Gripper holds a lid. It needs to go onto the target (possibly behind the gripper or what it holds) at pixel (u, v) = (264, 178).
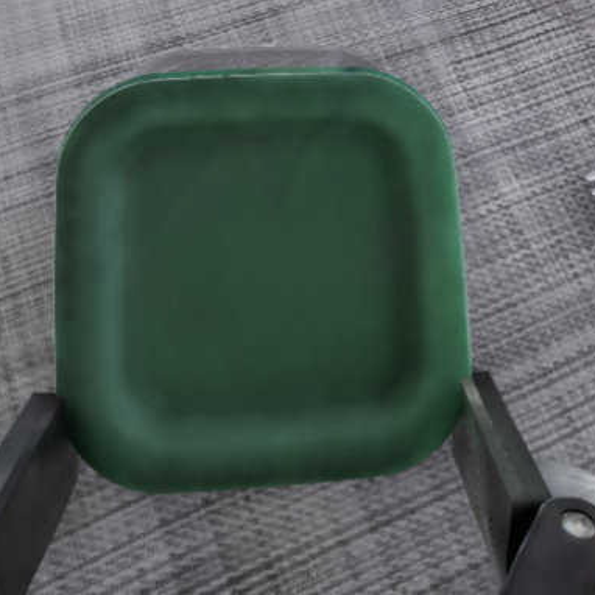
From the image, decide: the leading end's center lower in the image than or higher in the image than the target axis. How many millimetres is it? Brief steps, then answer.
Leading end at (264, 264), target at (264, 178)
Gap along the axis ≈ 22.2 mm
Pushed straight on, it lands at (267, 281)
Its miss has a component of 103.1 px down in the image
Scale that way ≈ 3.72 px/mm
Offset = 103.1 / 3.72 = 27.7 mm
So: 27.7 mm lower
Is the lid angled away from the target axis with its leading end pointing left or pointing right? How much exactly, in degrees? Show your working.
Leading end at (264, 264)
10 mm back along its center line: (262, 267)
If it were straight, that would be at (263, 255)
The difference has a component of 0.0 px left
At about 4.82 px/mm, that's 0.0 / 4.82 = 0.0 mm
Its tail end leans asin(0.0 / 10) = 0° that way
So: 0°
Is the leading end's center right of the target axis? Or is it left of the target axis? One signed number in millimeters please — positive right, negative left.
2.1
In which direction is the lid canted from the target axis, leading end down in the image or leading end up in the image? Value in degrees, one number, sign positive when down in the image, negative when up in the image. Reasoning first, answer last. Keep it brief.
Leading end at (264, 264)
10 mm back along its center line: (262, 267)
If it were straight, that would be at (263, 255)
The difference has a component of 11.2 px down in the image
At about 4.79 px/mm, that's 11.2 / 4.79 = 2.3 mm
Its tail end leans asin(2.3 / 10) = 13° that way, so its leading end points up in the image
So: -13
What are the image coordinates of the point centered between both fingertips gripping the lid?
(270, 384)
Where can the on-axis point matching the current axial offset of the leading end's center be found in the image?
(260, 148)
